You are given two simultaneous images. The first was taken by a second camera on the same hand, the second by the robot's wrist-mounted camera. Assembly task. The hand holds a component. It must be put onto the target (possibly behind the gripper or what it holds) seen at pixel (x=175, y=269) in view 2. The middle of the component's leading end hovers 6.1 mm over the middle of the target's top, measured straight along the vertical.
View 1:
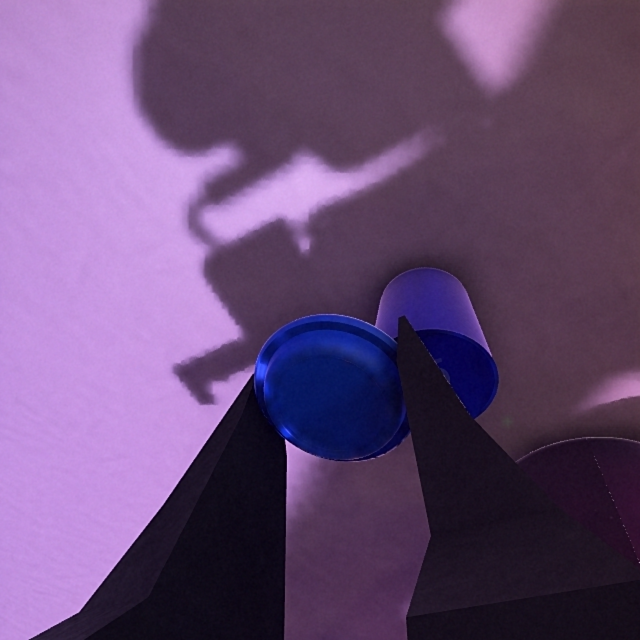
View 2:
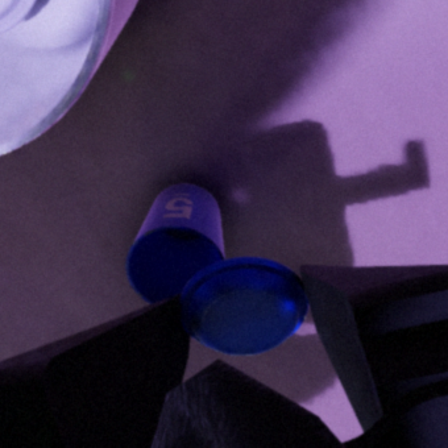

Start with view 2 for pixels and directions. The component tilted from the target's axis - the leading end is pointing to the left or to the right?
Left
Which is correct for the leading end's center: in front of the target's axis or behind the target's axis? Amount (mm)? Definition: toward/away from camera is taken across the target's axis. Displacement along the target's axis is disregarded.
5 mm behind
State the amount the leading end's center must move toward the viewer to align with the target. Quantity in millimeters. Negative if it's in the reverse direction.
+5
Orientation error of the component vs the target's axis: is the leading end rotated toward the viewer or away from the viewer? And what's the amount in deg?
8.4° toward
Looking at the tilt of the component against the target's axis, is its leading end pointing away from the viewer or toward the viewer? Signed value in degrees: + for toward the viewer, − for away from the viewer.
+8.4
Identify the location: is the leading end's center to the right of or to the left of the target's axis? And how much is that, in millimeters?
21 mm right
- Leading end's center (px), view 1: [336, 388]
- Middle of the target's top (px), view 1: [430, 383]
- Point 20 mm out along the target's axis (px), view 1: [435, 447]
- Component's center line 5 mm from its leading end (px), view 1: [331, 400]
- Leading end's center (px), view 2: [243, 303]
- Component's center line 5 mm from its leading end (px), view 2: [244, 316]
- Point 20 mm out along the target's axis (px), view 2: [167, 313]
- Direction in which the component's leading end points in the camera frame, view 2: [-0.03, -0.49, 0.87]
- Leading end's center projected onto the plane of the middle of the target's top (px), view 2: [243, 290]
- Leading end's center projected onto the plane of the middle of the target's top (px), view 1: [338, 371]
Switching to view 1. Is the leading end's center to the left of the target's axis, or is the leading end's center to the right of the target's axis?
Left
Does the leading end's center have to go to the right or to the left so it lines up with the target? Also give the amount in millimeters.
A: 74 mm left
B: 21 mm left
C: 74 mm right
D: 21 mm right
D
